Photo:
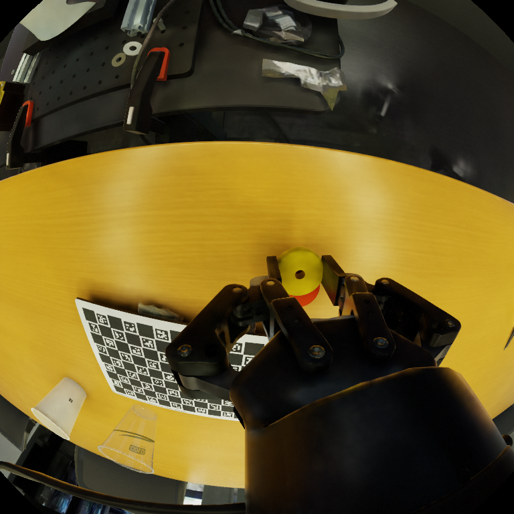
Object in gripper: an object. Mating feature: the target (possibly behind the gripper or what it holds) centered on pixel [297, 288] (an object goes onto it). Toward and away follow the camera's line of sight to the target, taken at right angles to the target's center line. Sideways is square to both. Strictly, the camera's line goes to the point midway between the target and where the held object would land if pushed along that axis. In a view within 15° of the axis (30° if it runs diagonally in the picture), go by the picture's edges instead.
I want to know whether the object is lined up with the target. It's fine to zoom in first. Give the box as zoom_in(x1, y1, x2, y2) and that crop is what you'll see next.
zoom_in(240, 200, 390, 350)
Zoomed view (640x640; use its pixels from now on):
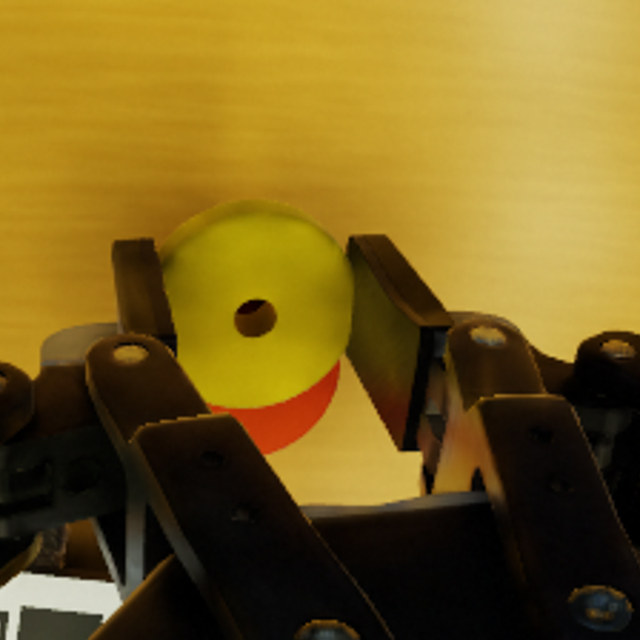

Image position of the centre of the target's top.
(245, 379)

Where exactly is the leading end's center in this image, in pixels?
(245, 295)

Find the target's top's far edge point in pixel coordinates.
(274, 456)

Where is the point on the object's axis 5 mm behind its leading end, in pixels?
(250, 307)

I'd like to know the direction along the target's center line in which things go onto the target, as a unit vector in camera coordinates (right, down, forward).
[0.01, -0.33, 0.94]

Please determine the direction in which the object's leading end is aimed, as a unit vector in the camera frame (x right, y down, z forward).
[-0.02, -0.39, 0.92]

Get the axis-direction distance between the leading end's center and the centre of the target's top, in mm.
3.7 mm

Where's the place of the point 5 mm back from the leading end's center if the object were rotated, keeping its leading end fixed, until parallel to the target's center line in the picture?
(250, 306)

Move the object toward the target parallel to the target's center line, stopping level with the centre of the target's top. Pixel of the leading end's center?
(242, 287)

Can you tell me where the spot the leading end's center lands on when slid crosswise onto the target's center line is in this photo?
(248, 388)

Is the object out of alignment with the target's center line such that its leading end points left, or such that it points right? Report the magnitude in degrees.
0 deg

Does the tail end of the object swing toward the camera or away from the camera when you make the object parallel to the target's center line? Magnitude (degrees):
Toward, 4 deg

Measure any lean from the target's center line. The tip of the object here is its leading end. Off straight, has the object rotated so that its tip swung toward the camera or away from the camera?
Toward the camera

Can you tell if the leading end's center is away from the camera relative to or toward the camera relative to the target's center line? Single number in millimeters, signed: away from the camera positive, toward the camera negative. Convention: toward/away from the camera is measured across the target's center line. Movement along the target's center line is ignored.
-18.2

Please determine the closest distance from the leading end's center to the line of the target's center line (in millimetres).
18.9 mm
